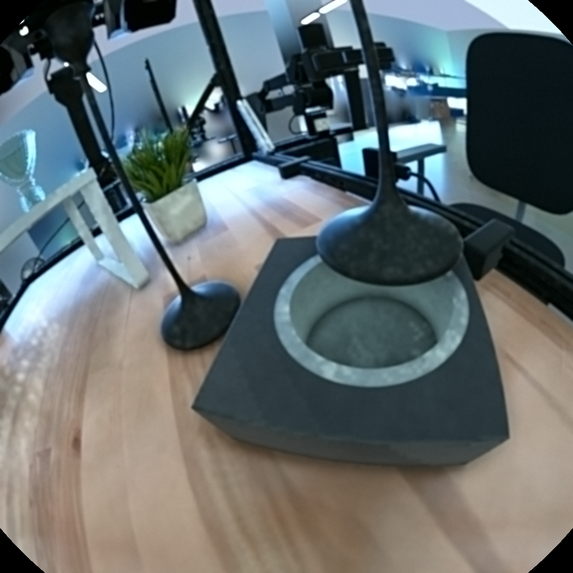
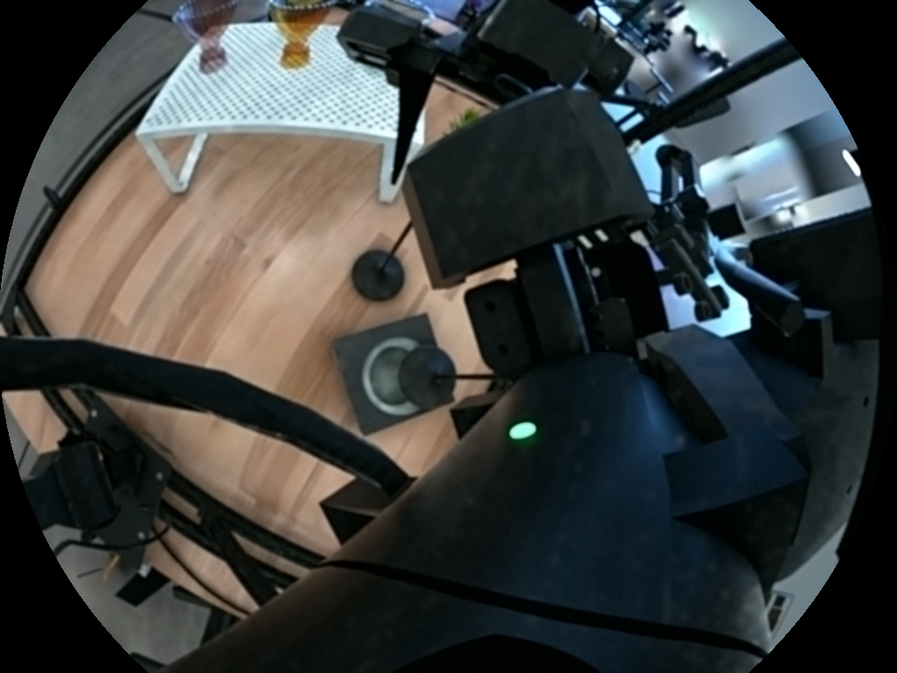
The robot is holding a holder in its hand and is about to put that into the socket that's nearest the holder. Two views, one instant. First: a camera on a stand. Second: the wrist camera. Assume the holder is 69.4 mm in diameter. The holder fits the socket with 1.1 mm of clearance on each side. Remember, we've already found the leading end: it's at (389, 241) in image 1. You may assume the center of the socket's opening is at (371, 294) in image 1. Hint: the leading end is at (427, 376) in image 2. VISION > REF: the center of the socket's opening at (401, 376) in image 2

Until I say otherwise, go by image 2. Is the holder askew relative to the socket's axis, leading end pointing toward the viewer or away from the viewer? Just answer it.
toward

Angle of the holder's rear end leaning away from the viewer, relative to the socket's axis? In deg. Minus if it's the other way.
3

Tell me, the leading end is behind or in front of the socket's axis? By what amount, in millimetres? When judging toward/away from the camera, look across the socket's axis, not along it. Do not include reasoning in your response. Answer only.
behind, 26.6 mm

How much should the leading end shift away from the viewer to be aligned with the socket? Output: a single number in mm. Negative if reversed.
-26.6
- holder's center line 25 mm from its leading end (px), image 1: (388, 190)
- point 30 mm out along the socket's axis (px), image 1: (367, 233)
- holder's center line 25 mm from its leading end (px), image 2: (436, 376)
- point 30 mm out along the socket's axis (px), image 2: (408, 376)
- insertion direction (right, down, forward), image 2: [-0.39, 0.11, 0.91]
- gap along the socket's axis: 10.6 mm
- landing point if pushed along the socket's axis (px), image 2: (424, 376)
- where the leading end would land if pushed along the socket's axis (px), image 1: (389, 259)

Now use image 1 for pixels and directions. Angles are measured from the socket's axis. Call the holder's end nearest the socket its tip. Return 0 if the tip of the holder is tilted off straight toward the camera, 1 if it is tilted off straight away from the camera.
0

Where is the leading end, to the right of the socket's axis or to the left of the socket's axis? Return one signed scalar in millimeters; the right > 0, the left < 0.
8.8

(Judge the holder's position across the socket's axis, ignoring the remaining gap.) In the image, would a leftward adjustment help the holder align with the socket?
Yes
